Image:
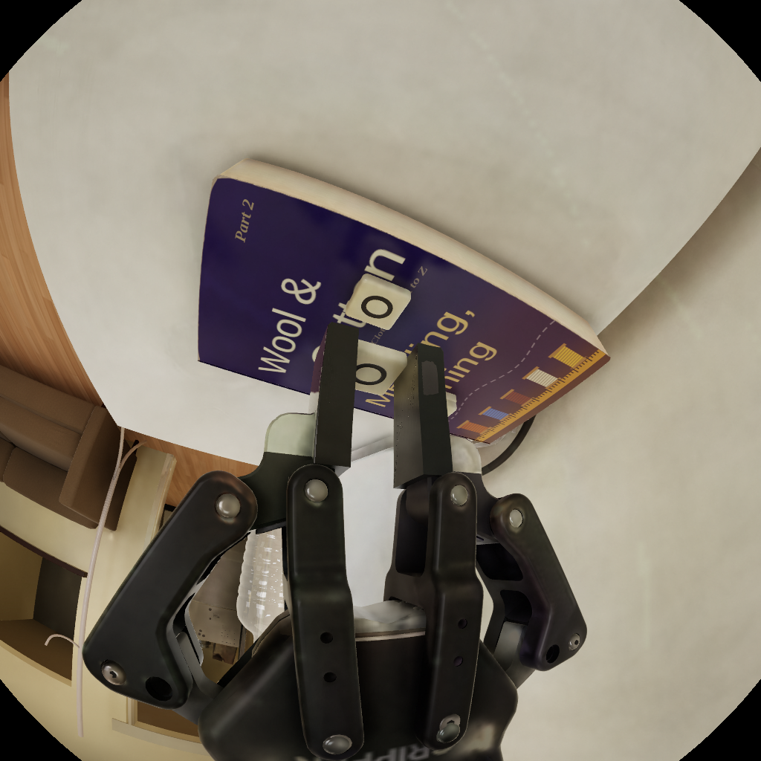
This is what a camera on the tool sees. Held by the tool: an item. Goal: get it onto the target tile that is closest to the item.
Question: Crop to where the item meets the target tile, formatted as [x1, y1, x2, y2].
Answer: [300, 260, 490, 450]
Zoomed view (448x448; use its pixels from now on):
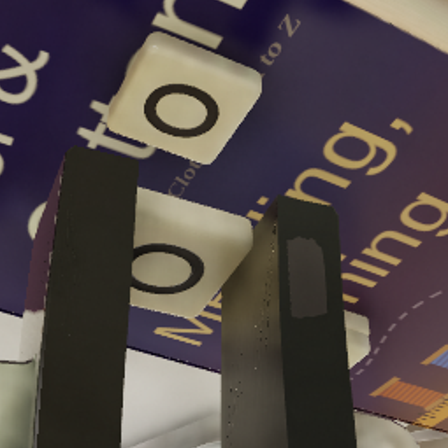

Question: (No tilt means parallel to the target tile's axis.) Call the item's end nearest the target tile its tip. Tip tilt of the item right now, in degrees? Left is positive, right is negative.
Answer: +4°

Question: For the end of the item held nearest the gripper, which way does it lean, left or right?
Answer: right

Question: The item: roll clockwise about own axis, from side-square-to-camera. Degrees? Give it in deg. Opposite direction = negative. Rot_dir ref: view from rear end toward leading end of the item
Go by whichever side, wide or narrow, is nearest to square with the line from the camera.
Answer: 24

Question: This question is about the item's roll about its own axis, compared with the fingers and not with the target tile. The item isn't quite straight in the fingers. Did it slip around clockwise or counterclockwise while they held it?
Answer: It slipped around clockwise, 5 degrees.

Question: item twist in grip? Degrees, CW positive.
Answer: +5°

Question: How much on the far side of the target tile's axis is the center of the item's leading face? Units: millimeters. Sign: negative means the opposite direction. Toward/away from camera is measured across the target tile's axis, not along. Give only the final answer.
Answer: 3

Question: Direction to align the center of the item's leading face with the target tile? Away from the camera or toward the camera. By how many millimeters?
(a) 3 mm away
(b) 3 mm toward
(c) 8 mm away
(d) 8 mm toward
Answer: b

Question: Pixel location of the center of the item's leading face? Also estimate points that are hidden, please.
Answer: [160, 245]

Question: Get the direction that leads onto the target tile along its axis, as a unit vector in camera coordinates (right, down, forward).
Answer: [0.04, -0.80, 0.60]

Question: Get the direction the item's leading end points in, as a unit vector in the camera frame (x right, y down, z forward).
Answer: [-0.04, -0.79, 0.61]

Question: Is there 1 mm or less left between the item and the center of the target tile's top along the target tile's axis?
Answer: No

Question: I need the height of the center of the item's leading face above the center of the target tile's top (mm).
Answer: 25 mm

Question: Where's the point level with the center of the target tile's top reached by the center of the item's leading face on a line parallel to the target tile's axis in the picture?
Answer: [170, 123]

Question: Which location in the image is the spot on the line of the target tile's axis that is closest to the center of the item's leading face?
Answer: [174, 233]
